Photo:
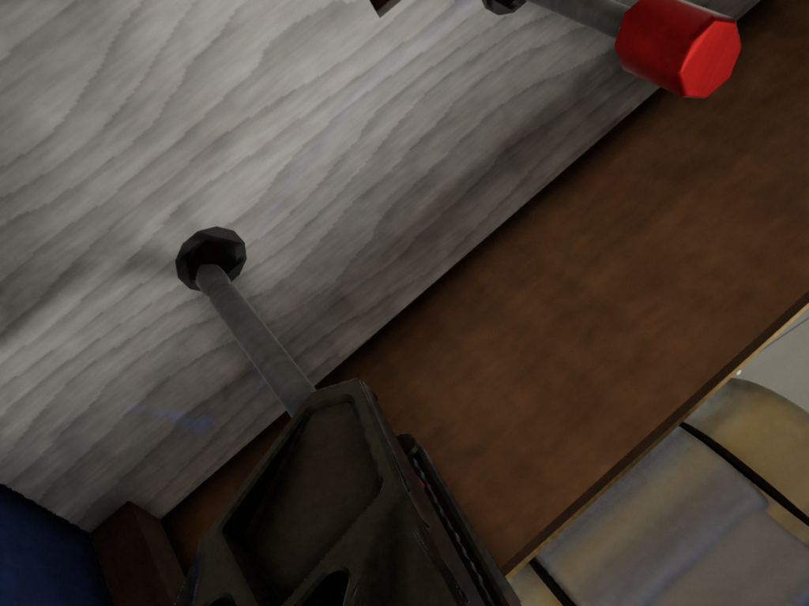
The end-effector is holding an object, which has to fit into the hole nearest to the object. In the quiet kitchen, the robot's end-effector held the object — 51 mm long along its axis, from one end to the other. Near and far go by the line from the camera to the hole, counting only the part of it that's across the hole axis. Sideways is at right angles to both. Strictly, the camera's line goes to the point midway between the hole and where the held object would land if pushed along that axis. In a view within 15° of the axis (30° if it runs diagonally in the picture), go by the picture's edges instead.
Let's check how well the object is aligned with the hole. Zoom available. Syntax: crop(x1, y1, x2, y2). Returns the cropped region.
crop(80, 170, 300, 390)
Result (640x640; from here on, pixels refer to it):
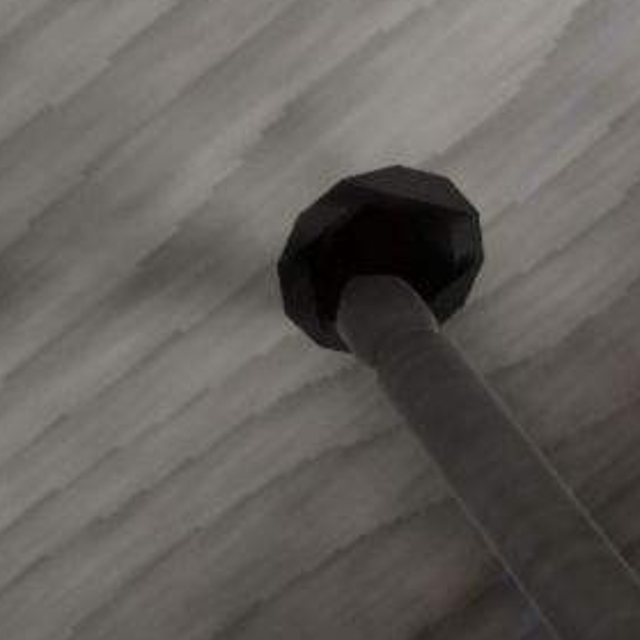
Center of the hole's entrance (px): [383, 262]
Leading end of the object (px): [358, 288]
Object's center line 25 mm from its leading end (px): [571, 573]
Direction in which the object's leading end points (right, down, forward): [-0.50, -0.49, 0.71]
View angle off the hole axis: 34°
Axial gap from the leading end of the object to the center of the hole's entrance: 1 mm

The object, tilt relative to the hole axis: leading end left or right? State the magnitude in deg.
Left, 1°

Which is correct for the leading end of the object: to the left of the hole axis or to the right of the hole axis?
Left

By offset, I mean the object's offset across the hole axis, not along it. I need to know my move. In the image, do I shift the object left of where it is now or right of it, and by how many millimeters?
Right of it, 2 mm
